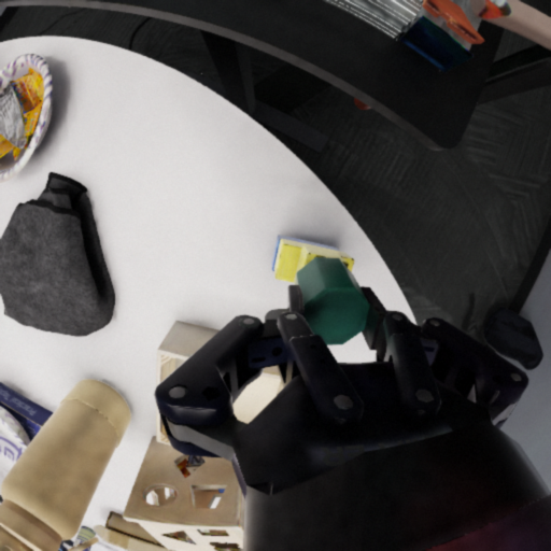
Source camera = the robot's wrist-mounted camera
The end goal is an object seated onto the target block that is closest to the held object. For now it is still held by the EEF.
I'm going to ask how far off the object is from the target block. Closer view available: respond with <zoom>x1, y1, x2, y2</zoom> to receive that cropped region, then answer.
<zoom>280, 220, 400, 340</zoom>
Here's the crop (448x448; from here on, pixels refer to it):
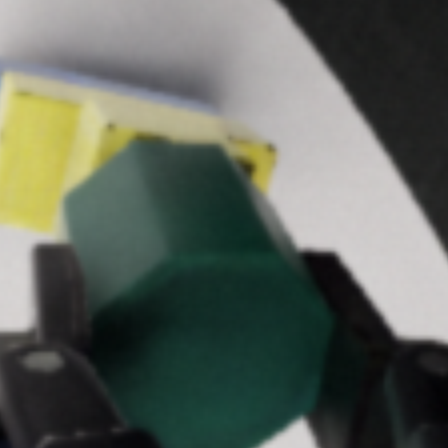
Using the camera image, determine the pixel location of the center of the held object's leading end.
(162, 238)
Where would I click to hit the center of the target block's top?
(161, 218)
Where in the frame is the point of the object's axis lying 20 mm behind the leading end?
(181, 296)
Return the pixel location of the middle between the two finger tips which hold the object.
(179, 297)
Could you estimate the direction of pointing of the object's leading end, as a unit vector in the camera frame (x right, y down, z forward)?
[-0.01, -0.44, 0.90]
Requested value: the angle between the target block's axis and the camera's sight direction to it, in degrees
20
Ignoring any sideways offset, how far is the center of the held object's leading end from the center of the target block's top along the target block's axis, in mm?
11.0 mm
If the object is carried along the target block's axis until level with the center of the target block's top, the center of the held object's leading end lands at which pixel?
(150, 220)
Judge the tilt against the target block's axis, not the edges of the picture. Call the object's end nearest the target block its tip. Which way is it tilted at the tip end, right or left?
right
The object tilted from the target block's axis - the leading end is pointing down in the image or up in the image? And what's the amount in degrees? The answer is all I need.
10° up
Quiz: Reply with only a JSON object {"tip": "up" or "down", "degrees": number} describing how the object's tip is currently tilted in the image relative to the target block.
{"tip": "up", "degrees": 10}
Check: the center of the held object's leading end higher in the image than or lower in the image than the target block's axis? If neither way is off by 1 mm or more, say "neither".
neither
